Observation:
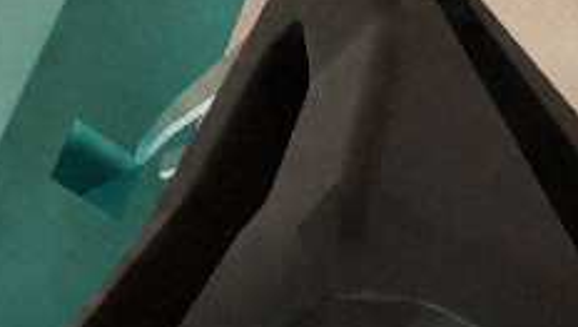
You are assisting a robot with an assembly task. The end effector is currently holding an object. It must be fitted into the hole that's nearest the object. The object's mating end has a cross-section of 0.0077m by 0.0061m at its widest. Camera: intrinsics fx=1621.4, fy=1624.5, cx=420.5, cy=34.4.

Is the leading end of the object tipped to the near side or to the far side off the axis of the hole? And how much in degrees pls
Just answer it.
3° to the near side
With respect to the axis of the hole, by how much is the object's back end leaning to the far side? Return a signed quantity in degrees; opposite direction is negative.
3
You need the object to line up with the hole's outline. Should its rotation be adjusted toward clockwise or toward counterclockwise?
It should be adjusted toward clockwise.
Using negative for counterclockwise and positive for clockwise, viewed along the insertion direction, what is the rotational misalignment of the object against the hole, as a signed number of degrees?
-4°
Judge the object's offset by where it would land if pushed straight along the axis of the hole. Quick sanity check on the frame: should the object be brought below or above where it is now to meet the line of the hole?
Above
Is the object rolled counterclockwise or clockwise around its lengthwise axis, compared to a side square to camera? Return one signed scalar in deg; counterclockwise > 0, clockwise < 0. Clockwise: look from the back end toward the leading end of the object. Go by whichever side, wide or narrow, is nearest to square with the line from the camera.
32
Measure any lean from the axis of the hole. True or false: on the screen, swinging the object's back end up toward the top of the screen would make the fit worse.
True
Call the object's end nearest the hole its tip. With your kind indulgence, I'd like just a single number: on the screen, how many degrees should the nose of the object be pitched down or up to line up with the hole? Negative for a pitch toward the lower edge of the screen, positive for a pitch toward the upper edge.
+5°
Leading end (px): (152, 161)
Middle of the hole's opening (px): (97, 170)
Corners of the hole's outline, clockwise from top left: (75, 118), (143, 163), (120, 222), (49, 177)
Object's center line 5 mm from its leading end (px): (176, 143)
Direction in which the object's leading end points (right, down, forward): [-0.65, 0.44, 0.62]
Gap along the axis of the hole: 10.1 mm
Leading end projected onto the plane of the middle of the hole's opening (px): (104, 185)
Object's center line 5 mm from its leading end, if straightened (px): (176, 148)
